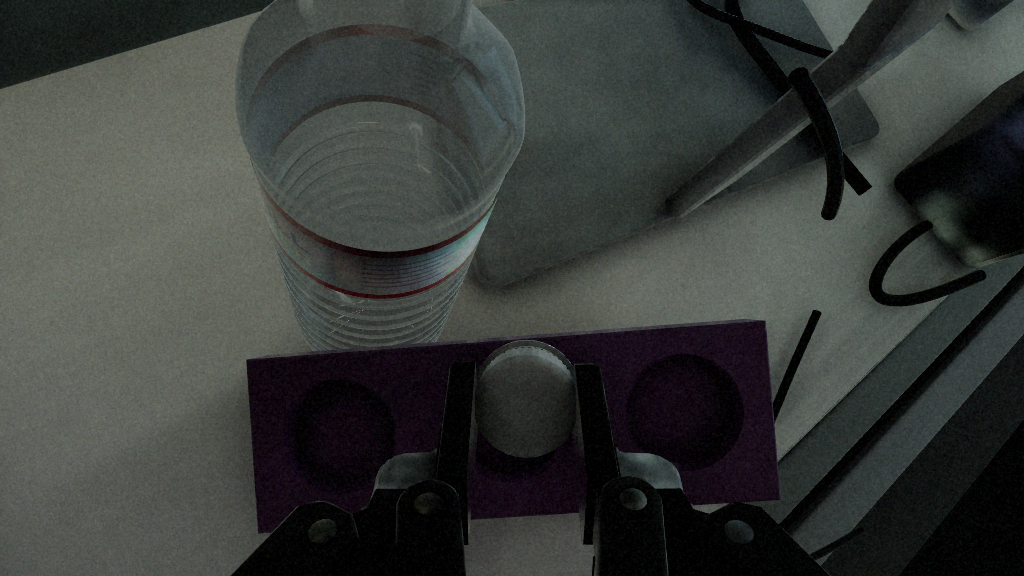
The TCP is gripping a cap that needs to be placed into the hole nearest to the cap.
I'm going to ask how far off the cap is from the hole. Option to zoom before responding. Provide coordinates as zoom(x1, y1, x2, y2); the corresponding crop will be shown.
zoom(390, 186, 780, 576)
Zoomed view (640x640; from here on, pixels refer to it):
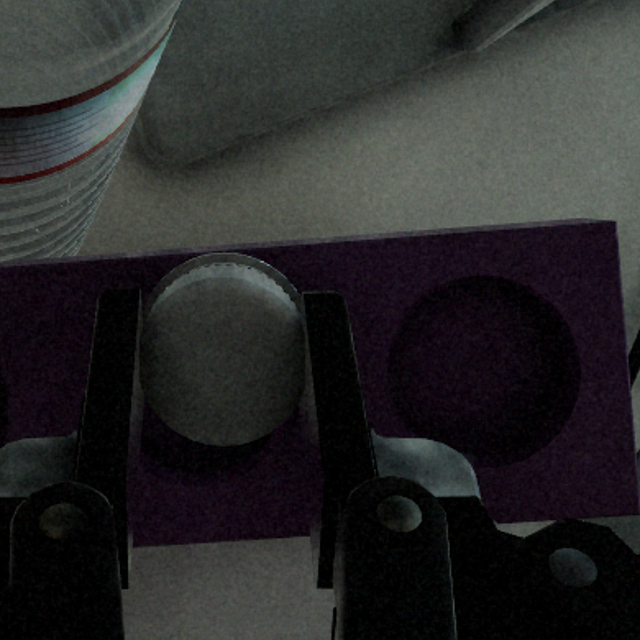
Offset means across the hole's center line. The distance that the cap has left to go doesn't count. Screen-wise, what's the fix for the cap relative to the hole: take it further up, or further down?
Take it further down on the screen.
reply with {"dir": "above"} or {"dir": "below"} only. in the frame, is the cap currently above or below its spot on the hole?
{"dir": "above"}
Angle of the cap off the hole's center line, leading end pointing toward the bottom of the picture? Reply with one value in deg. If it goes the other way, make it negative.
-6
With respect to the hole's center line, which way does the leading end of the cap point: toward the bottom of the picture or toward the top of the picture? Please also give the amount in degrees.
up, 6°
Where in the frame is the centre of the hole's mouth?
(196,391)
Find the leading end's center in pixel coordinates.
(225,336)
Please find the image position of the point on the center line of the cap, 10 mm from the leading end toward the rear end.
(223,352)
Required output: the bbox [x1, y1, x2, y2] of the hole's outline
[102, 296, 292, 487]
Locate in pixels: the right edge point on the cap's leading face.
(310,336)
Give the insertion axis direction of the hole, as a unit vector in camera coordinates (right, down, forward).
[0.04, 0.02, 1.00]
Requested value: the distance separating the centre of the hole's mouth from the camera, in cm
19.6 cm
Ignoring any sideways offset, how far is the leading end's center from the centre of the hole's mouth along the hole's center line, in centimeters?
Unclear from nearly end-on: probably 0.70 to 2.70 cm. A look from the side would help.
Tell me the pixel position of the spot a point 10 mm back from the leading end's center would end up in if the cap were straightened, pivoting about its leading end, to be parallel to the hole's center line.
(223,344)
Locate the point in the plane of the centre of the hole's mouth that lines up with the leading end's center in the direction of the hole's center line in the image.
(226,324)
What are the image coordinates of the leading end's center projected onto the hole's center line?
(192,409)
